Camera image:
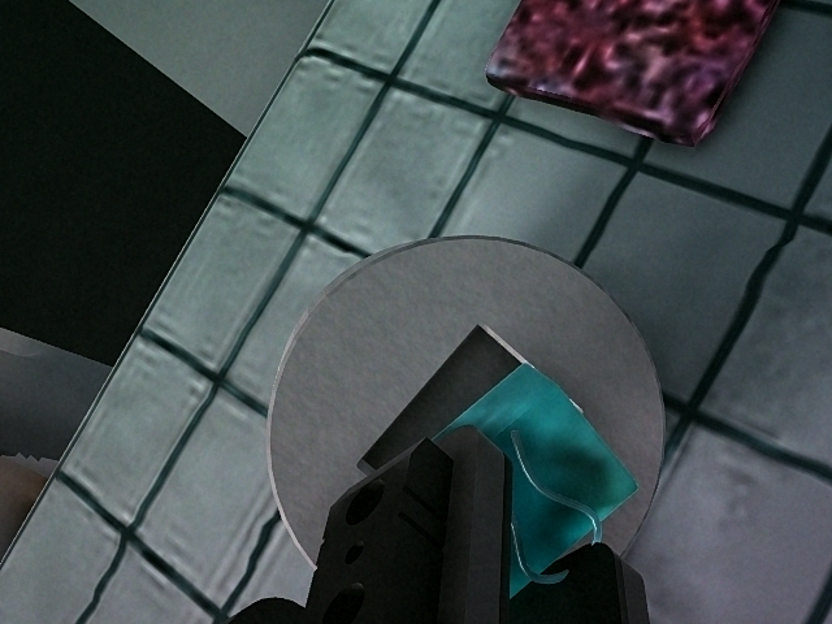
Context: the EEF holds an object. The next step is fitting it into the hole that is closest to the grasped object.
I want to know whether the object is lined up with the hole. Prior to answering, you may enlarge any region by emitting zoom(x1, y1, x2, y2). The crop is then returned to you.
zoom(240, 224, 640, 624)
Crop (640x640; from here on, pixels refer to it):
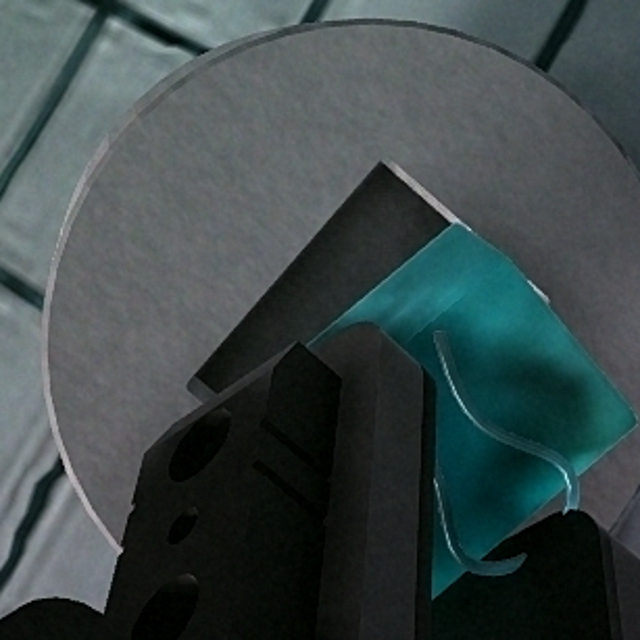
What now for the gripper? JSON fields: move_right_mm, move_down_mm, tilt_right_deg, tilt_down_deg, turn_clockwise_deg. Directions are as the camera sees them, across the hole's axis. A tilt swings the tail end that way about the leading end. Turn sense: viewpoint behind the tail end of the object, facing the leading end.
{"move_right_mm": -1.3, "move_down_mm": -1.8, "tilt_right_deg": -7, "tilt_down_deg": -7, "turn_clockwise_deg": -10}
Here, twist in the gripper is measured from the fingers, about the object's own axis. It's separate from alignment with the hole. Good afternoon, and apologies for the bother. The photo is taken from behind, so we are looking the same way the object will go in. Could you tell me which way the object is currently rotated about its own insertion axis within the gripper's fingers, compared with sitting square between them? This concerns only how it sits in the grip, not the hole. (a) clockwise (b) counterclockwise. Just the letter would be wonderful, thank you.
a
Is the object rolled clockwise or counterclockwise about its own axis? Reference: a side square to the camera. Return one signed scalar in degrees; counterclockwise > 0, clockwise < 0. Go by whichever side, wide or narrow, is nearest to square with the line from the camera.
-3
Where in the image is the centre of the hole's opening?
(369, 343)
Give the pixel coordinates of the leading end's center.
(398, 379)
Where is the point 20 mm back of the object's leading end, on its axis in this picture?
(469, 458)
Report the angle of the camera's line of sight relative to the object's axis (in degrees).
27°
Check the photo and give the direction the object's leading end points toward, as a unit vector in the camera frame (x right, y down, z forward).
[-0.23, -0.19, 0.95]
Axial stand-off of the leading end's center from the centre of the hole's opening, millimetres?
Can't tell exactly when looking along the axis: roughly 0 to 17 mm. A look from the side would help.
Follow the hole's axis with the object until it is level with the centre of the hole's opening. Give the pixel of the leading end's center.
(381, 360)
